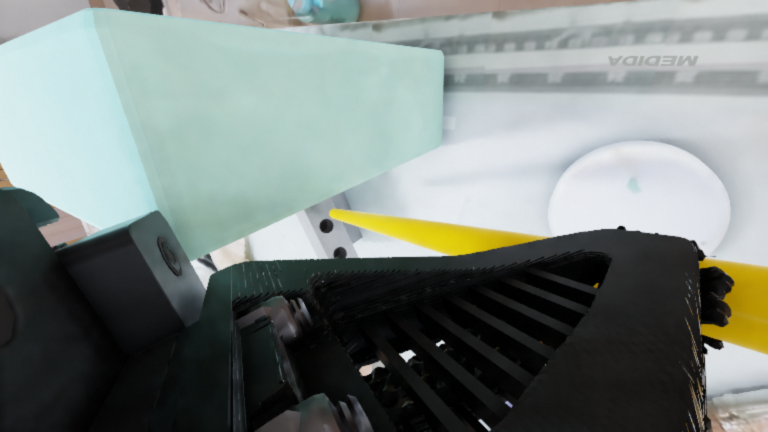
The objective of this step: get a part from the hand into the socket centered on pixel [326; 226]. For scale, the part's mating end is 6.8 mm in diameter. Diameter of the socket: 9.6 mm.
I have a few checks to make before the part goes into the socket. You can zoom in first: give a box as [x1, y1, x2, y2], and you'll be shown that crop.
[270, 170, 370, 270]
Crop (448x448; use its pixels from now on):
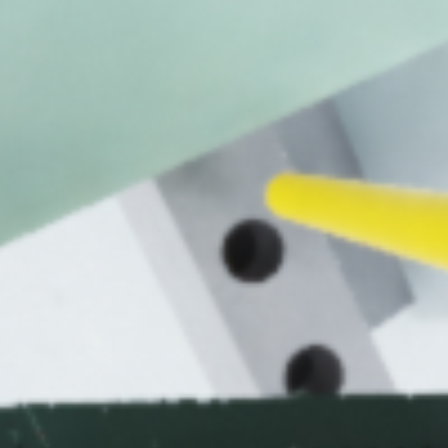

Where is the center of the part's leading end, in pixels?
(287,195)

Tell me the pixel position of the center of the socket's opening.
(253,251)

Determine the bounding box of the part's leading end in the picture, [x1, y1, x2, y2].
[265, 172, 308, 217]

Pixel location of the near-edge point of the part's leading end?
(266,192)

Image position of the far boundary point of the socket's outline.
(284,254)

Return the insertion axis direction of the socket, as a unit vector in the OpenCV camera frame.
[-0.44, -0.02, 0.90]

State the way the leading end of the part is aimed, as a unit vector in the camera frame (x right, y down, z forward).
[-0.51, -0.09, 0.86]

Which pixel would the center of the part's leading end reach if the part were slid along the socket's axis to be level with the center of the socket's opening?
(254,193)

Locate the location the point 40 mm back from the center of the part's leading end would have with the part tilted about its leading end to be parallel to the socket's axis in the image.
(394,199)

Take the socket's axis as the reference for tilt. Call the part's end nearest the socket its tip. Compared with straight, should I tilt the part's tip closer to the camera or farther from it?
Farther from the camera.

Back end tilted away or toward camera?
away

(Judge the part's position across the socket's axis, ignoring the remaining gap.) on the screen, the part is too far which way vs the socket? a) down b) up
b

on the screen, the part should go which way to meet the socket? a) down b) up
a

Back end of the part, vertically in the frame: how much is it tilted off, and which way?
3.5°, down

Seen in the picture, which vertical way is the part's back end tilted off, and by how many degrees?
Down, 3.5°
